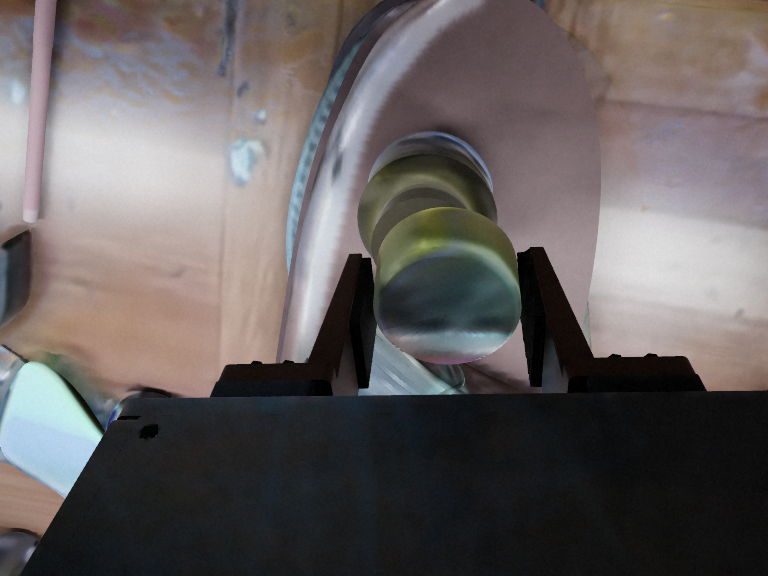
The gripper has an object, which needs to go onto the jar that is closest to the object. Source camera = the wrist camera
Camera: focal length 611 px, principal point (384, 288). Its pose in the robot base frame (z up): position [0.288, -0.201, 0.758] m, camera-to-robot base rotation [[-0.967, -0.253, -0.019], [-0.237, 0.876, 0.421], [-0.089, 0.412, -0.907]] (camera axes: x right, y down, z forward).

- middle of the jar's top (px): (424, 248)
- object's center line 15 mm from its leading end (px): (446, 297)
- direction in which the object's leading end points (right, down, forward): [0.07, -0.62, 0.78]
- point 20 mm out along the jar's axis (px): (422, 270)
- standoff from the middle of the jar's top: 15.8 mm
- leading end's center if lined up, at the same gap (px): (422, 265)
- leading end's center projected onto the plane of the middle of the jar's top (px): (446, 252)

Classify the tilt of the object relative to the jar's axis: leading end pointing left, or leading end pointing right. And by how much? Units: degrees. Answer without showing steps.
left, 1°

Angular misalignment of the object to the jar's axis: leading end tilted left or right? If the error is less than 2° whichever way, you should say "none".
none

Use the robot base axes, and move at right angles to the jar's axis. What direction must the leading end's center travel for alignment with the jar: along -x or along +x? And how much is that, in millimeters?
+x, 8.0 mm

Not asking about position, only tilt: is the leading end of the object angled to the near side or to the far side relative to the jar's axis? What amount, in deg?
near side, 14°

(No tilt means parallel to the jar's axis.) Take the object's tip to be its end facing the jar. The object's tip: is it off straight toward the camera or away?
Toward, by 14°.

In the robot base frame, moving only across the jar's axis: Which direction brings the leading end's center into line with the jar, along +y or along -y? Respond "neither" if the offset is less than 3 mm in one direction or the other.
neither

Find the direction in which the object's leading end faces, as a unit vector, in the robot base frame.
[0.08, -0.23, -0.97]

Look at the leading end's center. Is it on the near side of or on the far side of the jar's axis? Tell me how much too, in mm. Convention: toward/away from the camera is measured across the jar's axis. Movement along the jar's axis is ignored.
far side, 1.3 mm

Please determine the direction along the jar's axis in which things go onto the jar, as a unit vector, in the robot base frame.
[0.00, 0.00, -1.00]
